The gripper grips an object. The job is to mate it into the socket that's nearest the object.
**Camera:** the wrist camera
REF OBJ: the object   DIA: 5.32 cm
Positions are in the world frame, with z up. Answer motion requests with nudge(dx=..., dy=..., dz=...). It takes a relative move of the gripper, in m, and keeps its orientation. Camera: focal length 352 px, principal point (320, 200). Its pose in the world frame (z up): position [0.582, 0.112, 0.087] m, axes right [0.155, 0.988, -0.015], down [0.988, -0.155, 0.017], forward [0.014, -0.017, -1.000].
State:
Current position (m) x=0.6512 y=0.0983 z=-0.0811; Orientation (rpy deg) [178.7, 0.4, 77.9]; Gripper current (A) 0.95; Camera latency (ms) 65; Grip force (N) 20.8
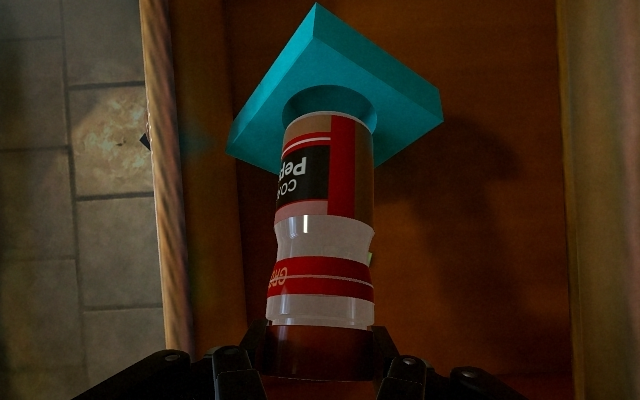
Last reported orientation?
[178.7, 0.4, 77.9]
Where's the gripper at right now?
x=0.6512 y=0.0983 z=-0.0811
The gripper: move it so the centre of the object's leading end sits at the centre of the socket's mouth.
nudge(dx=-0.0085, dy=0.0017, dz=-0.0016)
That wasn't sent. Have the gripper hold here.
nudge(dx=0.0000, dy=0.0000, dz=0.0000)
